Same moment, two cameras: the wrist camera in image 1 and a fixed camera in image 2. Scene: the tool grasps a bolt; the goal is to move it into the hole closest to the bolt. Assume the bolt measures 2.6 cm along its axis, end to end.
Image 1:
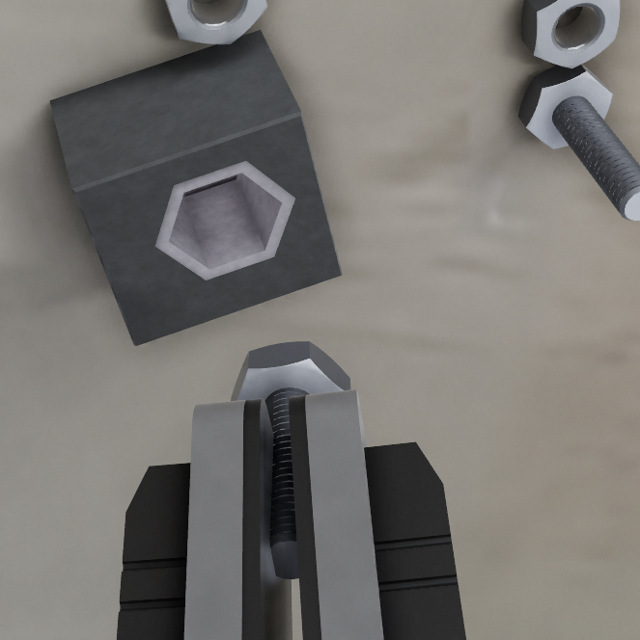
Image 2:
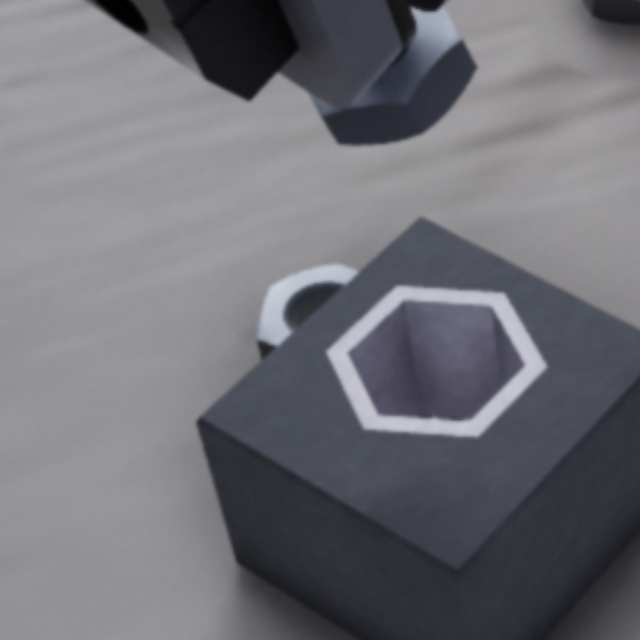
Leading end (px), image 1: [290, 384]
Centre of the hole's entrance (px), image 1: [225, 222]
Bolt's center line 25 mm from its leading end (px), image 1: [290, 548]
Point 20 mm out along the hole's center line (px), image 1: [265, 326]
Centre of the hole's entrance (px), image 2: [436, 359]
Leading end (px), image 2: [396, 84]
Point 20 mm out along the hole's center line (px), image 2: [411, 188]
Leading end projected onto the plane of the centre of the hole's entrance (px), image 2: [435, 355]
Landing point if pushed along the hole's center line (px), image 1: [226, 219]

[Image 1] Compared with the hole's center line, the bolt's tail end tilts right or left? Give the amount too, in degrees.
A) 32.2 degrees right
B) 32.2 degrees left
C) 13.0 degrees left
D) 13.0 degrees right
C

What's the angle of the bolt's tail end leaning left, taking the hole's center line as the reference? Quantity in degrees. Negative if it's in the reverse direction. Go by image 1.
+13.0

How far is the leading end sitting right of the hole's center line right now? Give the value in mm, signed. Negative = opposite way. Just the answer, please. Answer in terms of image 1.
+0.3

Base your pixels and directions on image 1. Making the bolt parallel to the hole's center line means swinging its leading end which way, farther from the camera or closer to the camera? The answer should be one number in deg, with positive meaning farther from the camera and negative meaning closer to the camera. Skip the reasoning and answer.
-10.6

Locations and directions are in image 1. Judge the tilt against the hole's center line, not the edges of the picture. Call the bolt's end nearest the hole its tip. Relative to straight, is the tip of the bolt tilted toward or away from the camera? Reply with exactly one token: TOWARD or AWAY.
AWAY
